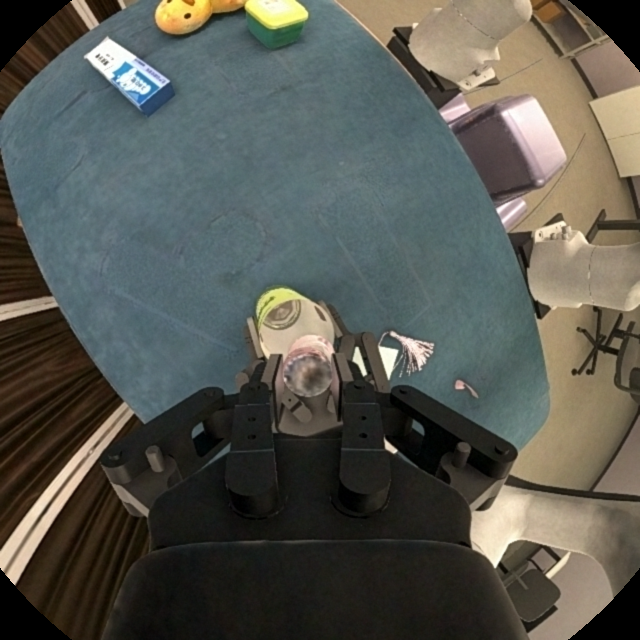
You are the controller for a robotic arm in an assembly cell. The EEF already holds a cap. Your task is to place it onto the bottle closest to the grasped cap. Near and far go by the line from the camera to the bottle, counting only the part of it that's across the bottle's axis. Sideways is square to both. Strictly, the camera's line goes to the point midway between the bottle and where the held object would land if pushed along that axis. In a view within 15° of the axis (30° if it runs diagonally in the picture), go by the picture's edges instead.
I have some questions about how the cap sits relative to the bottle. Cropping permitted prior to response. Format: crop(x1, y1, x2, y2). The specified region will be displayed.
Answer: crop(240, 290, 360, 410)
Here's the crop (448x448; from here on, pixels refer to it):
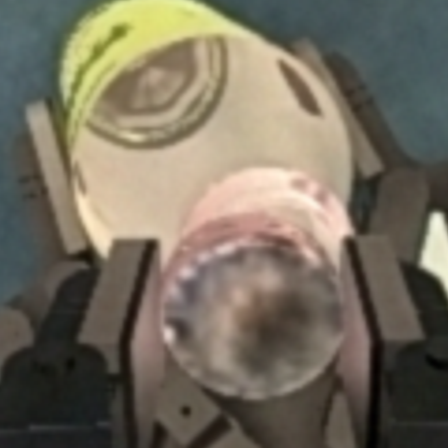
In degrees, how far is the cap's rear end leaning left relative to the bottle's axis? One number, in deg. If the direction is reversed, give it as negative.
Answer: +10
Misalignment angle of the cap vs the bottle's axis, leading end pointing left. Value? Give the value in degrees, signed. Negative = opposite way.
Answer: -10
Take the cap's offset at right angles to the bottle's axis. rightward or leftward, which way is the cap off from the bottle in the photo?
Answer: leftward
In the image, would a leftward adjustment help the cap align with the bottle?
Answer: No
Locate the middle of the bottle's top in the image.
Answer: [276, 268]
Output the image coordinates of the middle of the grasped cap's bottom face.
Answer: [250, 297]
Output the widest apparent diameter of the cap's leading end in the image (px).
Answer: 182 px
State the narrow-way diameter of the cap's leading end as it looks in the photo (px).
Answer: 163 px
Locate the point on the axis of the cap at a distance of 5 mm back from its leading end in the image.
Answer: [250, 311]
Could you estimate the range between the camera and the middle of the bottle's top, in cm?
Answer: 17.5 cm
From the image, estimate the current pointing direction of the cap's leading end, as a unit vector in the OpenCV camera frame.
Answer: [-0.04, -0.27, 0.96]
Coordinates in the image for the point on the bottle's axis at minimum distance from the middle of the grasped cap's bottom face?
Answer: [290, 293]
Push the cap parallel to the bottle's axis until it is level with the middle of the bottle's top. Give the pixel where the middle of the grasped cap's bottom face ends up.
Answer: [239, 271]
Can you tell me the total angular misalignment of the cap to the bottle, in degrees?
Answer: 10°
